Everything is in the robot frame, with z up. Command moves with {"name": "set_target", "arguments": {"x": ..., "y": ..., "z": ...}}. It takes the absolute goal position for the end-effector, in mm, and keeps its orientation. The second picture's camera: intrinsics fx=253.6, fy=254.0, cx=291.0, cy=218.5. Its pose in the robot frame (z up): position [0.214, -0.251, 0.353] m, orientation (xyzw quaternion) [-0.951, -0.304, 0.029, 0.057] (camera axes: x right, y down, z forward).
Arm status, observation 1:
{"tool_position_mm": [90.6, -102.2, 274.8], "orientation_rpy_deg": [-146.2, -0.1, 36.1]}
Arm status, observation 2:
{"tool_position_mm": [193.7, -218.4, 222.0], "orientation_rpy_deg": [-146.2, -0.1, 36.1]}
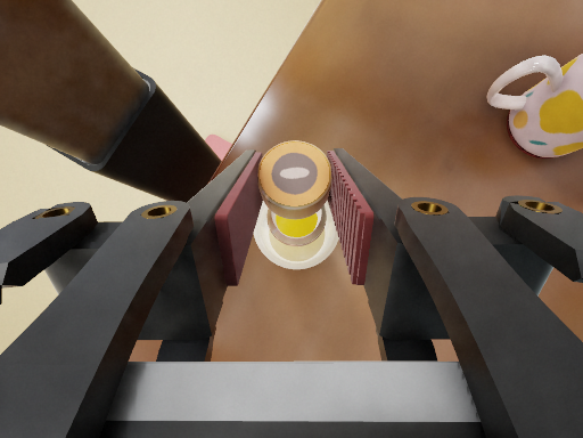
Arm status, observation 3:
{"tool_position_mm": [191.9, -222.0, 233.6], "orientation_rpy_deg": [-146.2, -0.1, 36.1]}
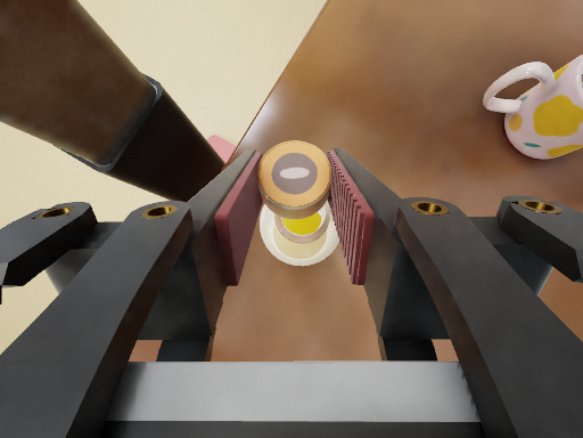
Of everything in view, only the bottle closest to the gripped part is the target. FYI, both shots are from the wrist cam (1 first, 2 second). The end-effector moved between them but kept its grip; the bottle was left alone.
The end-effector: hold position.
{"name": "set_target", "arguments": {"x": 191.9, "y": -222.0, "z": 233.6}}
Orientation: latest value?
[-146.2, -0.1, 36.1]
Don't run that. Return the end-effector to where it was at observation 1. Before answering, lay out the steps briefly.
Now at [191.9, -222.0, 233.6]
Move by [-101.3, 119.8, 41.2]
x: 191.9 - 101.3 = 90.6
y: -222.0 + 119.8 = -102.2
z: 233.6 + 41.2 = 274.8
So: {"name": "set_target", "arguments": {"x": 90.6, "y": -102.2, "z": 274.8}}
